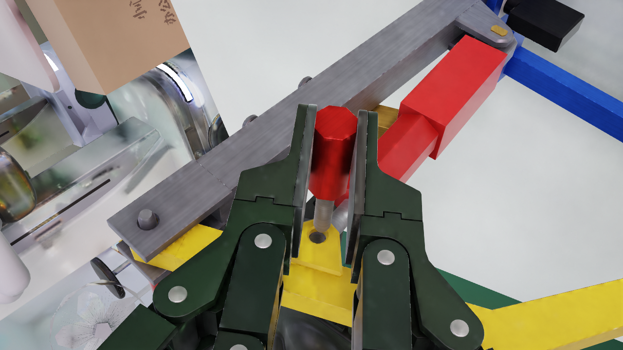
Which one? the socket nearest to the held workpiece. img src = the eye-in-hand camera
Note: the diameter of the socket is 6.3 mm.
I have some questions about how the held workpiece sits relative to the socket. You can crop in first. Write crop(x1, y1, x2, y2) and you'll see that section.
crop(250, 150, 360, 260)
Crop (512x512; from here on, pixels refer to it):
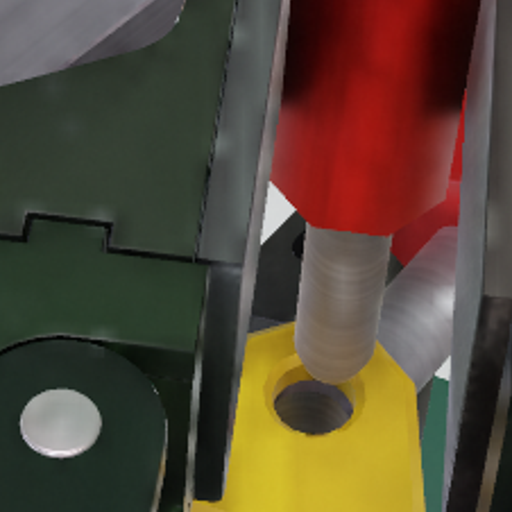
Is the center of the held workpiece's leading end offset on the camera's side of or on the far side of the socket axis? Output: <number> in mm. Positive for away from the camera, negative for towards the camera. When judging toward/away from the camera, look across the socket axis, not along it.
-2.0
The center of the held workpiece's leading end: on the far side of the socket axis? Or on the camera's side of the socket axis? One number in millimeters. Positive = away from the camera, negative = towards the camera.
-2.0
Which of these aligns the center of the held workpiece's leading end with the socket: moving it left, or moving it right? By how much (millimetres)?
1.0 mm left
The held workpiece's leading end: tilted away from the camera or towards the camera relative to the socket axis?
away
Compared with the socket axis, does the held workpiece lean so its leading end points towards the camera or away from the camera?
away
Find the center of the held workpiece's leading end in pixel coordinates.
(332, 358)
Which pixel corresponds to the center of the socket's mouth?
(314, 395)
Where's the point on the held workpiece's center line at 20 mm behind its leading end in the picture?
(352, 209)
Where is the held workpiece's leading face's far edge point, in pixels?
(336, 327)
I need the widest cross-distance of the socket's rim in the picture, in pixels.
85
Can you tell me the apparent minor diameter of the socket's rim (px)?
70
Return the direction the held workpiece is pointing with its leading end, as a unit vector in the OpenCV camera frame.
[-0.05, 0.58, 0.81]
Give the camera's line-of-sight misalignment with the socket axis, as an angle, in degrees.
34
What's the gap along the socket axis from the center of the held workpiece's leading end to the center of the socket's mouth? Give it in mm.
8.0 mm
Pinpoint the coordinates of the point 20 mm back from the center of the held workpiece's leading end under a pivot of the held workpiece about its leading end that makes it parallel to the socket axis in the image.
(353, 193)
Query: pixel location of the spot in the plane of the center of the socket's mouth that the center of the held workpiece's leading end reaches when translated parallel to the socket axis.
(324, 418)
